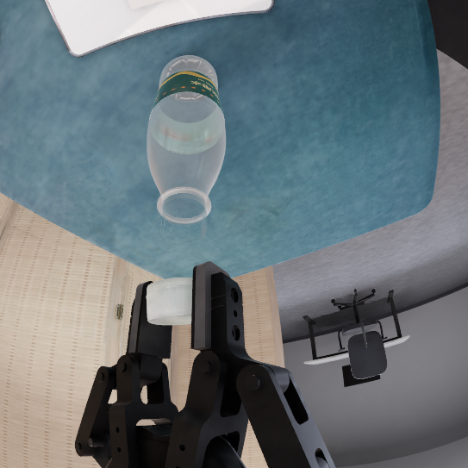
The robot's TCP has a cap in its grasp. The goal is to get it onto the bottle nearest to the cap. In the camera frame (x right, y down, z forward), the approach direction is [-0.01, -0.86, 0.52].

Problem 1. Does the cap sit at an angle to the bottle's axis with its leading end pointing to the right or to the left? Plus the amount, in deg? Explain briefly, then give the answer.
Leading end at (178, 286)
10 mm back along its center line: (179, 307)
If it were straight, that would be at (178, 306)
The difference has a component of 1.8 px to the right
At about 2.14 px/mm, that's 1.8 / 2.14 = 0.8 mm
Its back end leans asin(0.8 / 10) = 5° that way, so its leading end points to the left
So: 5 degrees left
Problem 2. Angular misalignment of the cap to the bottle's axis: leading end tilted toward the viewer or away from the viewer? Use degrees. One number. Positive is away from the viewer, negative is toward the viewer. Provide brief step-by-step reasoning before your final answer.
Leading end at (178, 286)
10 mm back along its center line: (179, 307)
If it were straight, that would be at (178, 306)
The difference has a component of 0.9 px away from the viewer
At about 0.67 px/mm, that's 0.9 / 0.67 = 1.3 mm
Its back end leans asin(1.3 / 10) = 7° that way, so its leading end points toward the viewer
So: -7
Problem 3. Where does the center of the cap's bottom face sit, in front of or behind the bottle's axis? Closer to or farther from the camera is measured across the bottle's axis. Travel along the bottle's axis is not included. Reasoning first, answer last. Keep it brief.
Leading end at (178, 286), bottle at (183, 231)
Gap along the axis ≈ 31.1 mm
Pushed straight on, it lands at (180, 233)
Its miss has a component of 1.9 px away from the viewer
Scale that way ≈ 1.06 px/mm
Offset = 1.9 / 1.06 = 1.8 mm
So: behind
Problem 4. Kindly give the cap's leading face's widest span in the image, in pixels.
63
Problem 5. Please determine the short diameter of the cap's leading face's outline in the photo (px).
17
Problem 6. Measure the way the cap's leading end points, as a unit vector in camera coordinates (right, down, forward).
[-0.08, -0.91, 0.40]
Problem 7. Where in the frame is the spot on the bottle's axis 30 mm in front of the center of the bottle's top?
(181, 283)
